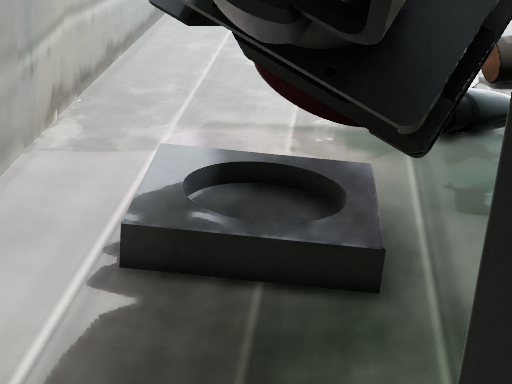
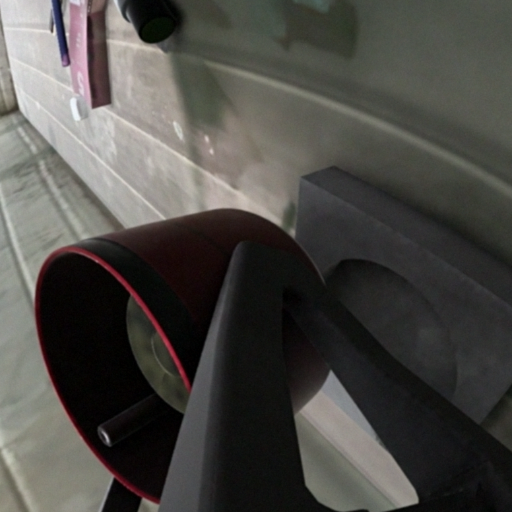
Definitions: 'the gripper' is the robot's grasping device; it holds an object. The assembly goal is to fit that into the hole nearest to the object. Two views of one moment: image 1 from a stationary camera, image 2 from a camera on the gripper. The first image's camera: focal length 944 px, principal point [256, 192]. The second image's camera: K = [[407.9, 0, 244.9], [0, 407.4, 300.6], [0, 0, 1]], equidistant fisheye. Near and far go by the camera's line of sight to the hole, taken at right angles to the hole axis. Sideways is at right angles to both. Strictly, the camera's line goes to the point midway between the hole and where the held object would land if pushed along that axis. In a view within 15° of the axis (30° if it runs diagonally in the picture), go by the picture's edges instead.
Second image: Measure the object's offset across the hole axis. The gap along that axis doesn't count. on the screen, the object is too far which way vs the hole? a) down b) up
b
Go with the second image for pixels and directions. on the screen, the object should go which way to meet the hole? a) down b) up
a
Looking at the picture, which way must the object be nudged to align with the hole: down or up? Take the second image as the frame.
Down
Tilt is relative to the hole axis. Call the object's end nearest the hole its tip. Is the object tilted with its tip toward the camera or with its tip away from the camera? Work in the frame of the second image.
It's tilted 21° with its tip away from the camera.
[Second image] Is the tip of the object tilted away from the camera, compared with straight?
Yes
